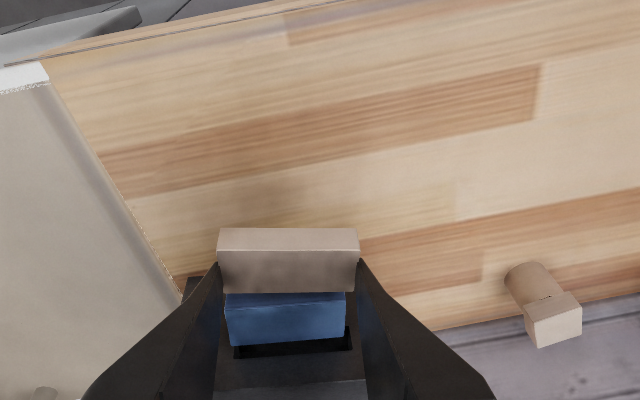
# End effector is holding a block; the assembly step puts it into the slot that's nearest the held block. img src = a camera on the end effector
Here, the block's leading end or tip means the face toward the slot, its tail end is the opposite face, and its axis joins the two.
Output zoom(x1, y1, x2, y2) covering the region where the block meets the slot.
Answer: zoom(180, 190, 380, 390)
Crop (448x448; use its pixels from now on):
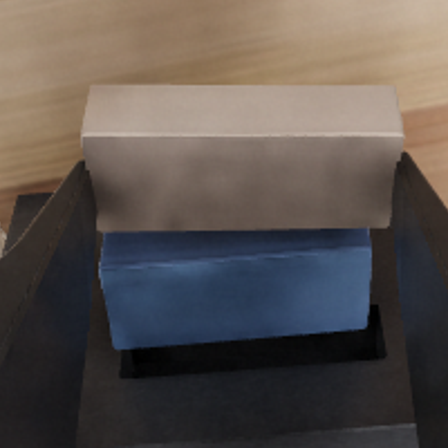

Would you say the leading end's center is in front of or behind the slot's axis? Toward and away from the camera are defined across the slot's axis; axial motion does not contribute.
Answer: Behind

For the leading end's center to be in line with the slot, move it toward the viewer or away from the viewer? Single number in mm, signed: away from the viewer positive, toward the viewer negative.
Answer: -3

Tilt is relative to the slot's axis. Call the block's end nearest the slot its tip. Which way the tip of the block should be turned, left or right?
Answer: It should be turned to the right.

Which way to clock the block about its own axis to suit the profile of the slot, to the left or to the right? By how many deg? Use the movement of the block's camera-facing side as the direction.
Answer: 1 deg right

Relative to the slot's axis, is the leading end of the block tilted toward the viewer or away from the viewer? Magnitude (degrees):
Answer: 5 deg away

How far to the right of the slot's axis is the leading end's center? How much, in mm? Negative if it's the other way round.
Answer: 0

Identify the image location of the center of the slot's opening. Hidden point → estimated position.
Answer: (253, 340)

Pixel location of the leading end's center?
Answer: (244, 204)

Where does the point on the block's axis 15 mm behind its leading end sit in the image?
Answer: (244, 156)

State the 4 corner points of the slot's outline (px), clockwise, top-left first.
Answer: (124, 321), (378, 303), (387, 359), (118, 379)

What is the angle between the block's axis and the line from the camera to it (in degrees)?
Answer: 38

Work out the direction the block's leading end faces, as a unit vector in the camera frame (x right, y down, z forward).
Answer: [-0.05, 0.77, 0.64]

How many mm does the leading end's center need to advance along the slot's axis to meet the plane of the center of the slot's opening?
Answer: 41 mm

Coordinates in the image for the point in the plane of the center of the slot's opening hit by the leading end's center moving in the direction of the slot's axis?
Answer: (254, 328)

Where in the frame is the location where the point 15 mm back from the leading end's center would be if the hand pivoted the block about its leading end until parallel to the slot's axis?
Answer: (240, 151)

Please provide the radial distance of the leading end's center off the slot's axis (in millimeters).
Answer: 3
